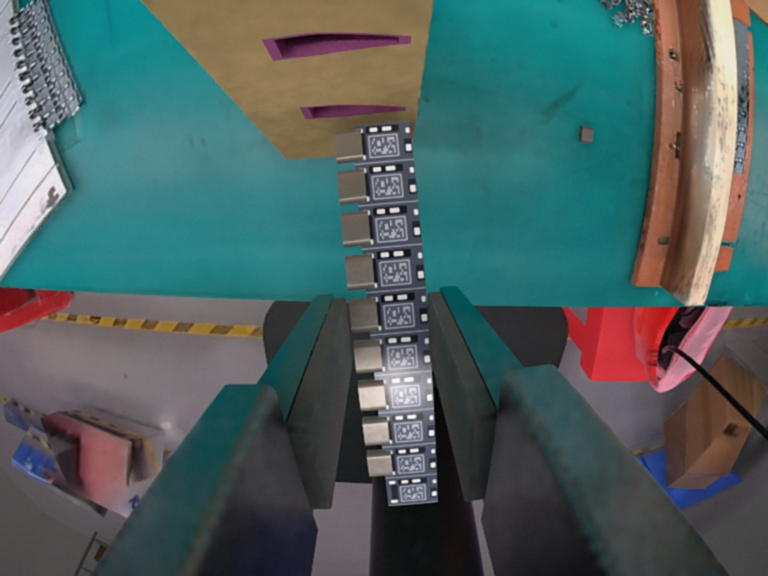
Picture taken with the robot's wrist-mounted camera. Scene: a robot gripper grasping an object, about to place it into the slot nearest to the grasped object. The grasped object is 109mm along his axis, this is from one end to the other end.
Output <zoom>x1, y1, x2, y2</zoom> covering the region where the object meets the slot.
<zoom>120, 30, 510, 420</zoom>
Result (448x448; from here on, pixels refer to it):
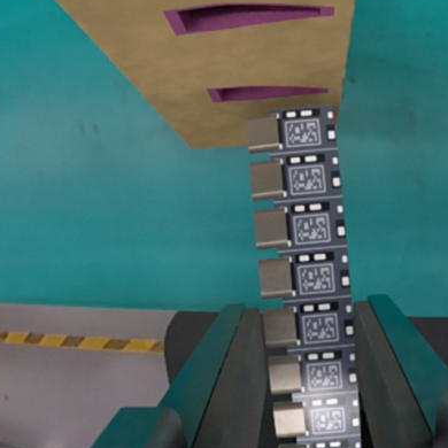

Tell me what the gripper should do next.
Tilt the object's tail end 5° left and 3° closer to the camera, pivoting on its leading end. Move the object 4.9 mm left. Then slide it straight in.

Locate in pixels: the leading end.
(289,108)

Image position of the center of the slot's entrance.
(268,92)

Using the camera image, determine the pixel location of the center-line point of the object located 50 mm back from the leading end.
(312,328)

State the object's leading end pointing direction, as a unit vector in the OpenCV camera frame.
[-0.10, -0.99, -0.08]

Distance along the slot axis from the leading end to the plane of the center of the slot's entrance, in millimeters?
4.6 mm

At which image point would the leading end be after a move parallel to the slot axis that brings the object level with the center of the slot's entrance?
(289,90)

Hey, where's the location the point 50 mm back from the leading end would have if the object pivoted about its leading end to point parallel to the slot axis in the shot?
(291,331)

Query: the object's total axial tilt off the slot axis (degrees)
6°
